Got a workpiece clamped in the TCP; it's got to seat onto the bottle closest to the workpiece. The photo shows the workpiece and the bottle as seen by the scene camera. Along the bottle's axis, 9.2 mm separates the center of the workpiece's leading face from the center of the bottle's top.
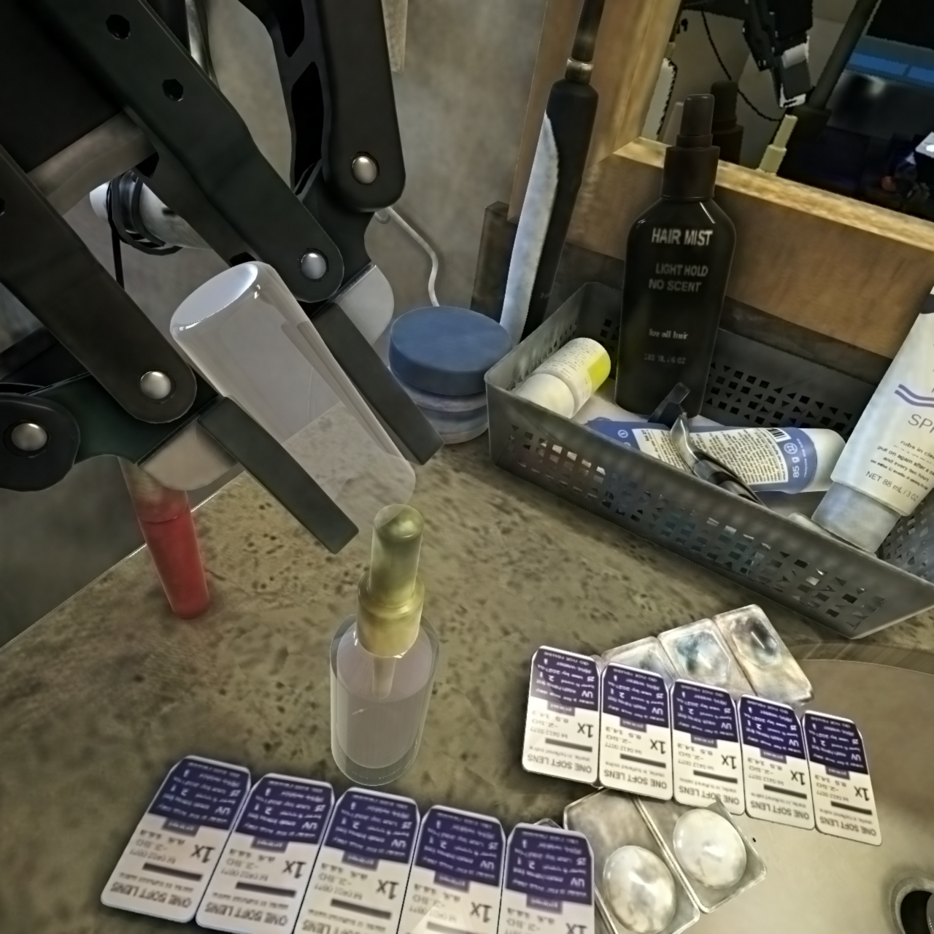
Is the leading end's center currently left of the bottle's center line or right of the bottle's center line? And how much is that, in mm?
left, 6.3 mm

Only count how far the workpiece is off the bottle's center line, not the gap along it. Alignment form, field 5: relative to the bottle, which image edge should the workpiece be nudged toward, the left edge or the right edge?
Right edge

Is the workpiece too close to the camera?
Yes.

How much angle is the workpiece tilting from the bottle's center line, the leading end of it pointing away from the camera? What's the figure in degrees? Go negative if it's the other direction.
1

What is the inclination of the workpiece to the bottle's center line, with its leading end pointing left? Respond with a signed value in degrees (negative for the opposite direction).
-30

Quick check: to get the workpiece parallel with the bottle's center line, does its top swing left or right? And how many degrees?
right, 30°
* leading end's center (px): (373, 494)
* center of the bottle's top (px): (399, 520)
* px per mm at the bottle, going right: 4.3
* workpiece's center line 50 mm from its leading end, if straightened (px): (381, 289)
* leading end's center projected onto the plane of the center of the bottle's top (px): (372, 521)
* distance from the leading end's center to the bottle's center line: 6.4 mm
